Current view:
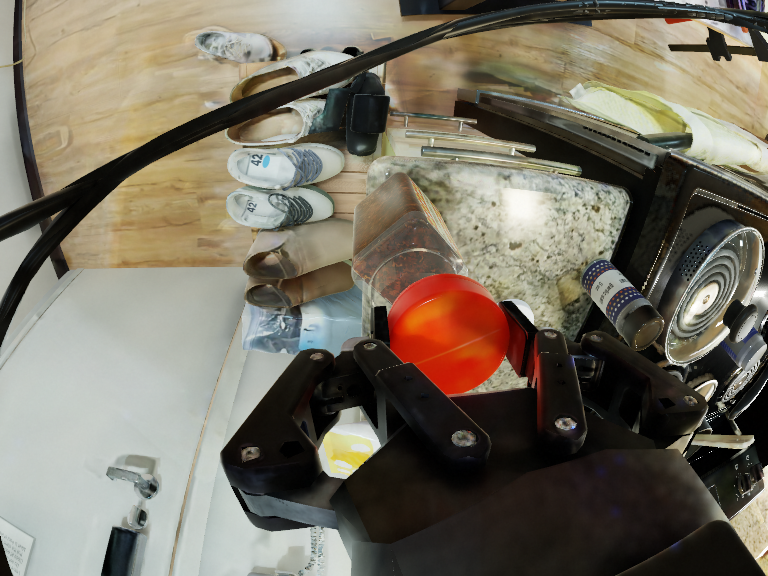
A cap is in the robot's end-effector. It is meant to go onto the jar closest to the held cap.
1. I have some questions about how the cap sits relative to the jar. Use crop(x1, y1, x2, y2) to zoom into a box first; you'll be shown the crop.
crop(350, 190, 570, 410)
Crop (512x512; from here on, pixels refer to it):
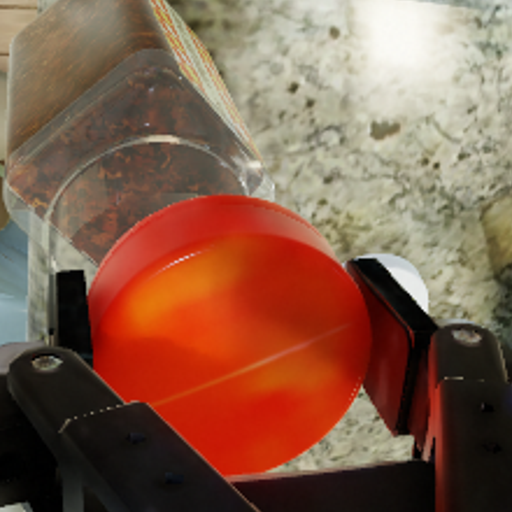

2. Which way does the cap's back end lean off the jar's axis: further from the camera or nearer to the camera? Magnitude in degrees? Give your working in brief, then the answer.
If it were straight, the cap would be seen about 43° from end-on
It's seen about 30° from end-on
Its back end leans 43 - 30 = 13° nearer to the camera, so its leading end points further from the camera
=> Nearer, 13 deg

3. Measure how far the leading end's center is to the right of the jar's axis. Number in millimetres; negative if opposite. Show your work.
Leading end at (216, 316), jar at (162, 286)
Gap along the axis ≈ 14.0 mm
Pushed straight on, it lands at (203, 275)
Its miss has a component of 42.9 px to the right
Scale that way ≈ 4.45 px/mm
Offset = 42.9 / 4.45 = 9.6 mm
=> 9.6

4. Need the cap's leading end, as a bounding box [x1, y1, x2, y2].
[84, 193, 342, 424]

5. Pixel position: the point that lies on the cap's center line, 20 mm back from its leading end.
(235, 365)

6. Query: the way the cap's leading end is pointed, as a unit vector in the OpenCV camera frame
[-0.03, -0.37, 0.93]

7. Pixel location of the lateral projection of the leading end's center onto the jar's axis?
(172, 328)
